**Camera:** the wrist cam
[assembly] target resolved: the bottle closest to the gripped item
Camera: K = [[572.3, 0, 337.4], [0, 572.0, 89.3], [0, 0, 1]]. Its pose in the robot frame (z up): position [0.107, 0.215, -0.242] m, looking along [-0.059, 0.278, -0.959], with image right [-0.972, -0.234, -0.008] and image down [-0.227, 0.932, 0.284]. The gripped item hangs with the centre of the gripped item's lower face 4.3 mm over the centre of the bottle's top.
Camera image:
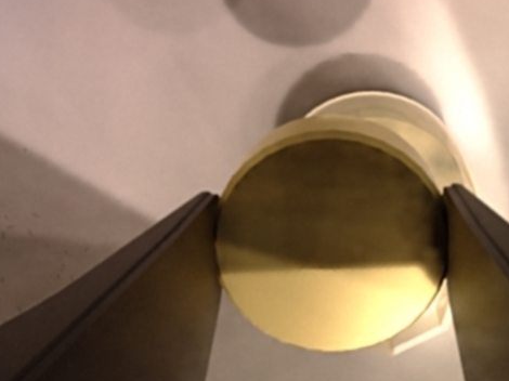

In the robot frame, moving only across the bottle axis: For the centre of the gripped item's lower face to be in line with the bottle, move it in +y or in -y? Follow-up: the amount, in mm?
+y, 13.3 mm

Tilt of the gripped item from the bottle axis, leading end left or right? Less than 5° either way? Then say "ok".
ok

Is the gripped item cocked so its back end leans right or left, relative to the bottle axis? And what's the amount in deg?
0°

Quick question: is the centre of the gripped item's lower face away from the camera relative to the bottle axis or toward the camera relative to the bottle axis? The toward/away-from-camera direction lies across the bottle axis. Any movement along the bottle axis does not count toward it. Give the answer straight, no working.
Toward

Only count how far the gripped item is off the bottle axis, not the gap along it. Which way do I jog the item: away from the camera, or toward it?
away

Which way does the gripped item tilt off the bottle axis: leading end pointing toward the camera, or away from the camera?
Away

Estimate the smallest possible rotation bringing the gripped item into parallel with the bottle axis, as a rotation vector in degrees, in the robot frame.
[-4, -2, 0]

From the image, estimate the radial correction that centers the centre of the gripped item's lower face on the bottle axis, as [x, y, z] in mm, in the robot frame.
[-12.3, 13.3, 0.0]

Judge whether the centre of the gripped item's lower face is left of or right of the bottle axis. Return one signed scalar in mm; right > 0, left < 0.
-8.0

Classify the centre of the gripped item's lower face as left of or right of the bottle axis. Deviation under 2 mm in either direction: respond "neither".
Left

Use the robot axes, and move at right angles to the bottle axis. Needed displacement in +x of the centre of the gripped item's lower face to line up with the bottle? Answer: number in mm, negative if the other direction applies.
-12.3

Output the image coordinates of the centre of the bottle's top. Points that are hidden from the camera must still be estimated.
(381, 285)

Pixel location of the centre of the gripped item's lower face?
(332, 220)

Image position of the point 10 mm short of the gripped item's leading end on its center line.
(331, 248)

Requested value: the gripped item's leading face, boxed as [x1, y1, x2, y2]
[224, 114, 442, 317]

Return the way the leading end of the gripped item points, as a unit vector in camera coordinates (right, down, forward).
[0.02, -0.21, 0.98]

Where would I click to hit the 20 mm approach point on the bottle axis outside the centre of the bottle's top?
(390, 367)

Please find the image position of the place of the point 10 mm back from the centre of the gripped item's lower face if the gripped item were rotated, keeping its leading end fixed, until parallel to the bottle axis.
(331, 253)

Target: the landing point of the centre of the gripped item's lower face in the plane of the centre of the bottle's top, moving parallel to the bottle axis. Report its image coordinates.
(333, 208)
